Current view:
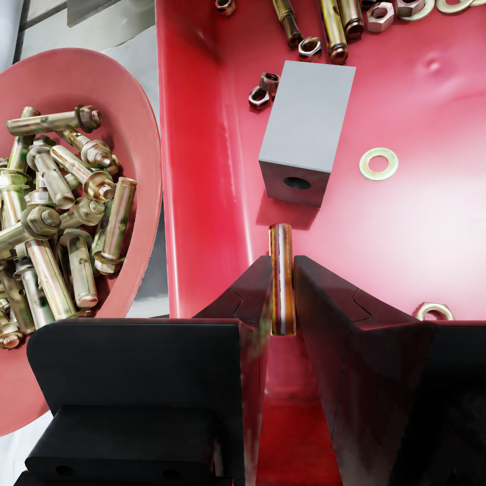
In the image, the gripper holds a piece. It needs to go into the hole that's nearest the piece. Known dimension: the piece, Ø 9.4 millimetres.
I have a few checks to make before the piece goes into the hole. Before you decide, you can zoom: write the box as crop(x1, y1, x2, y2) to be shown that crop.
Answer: crop(180, 120, 380, 320)
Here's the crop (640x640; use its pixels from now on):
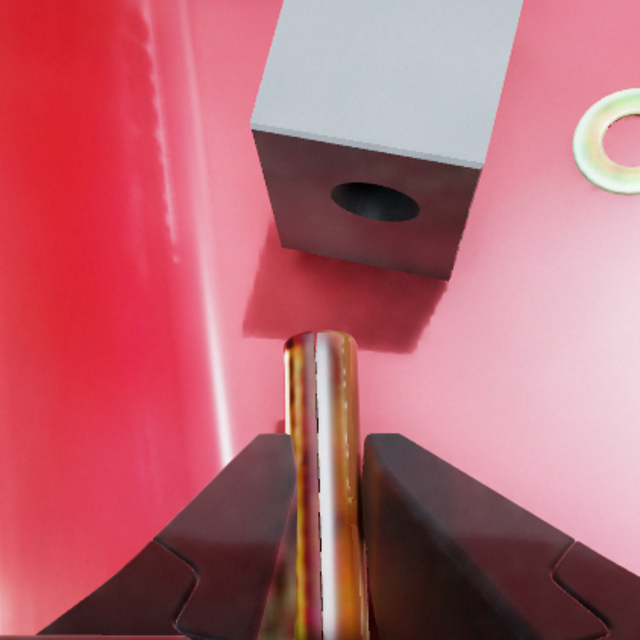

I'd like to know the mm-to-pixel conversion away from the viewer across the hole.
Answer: 3.1

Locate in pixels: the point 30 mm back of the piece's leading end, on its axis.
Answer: [326, 579]

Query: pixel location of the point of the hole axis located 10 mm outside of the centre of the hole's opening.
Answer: [355, 277]

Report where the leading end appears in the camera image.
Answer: [320, 342]

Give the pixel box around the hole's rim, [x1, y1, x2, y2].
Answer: [330, 182, 420, 221]

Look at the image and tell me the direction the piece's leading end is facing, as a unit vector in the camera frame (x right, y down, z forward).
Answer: [0.01, -0.95, 0.30]

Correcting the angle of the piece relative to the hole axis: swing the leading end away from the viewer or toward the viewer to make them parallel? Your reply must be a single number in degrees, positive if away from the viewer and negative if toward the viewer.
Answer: -8.4

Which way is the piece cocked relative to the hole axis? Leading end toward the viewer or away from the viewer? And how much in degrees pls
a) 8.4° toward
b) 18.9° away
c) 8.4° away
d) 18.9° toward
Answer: c

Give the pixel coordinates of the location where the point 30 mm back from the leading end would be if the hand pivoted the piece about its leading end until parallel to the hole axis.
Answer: [260, 571]

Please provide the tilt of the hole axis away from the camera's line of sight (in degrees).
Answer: 68.2°

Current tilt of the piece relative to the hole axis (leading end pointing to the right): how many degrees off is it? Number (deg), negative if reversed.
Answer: -15.0

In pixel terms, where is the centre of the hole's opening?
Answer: [374, 202]

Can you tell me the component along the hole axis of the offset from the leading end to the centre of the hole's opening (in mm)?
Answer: 17.9 mm

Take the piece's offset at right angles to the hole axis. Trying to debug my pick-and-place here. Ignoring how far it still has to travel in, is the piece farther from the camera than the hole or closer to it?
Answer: Farther

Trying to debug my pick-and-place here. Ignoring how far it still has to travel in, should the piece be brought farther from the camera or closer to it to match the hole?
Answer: Closer

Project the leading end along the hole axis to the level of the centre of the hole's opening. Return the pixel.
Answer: [353, 213]
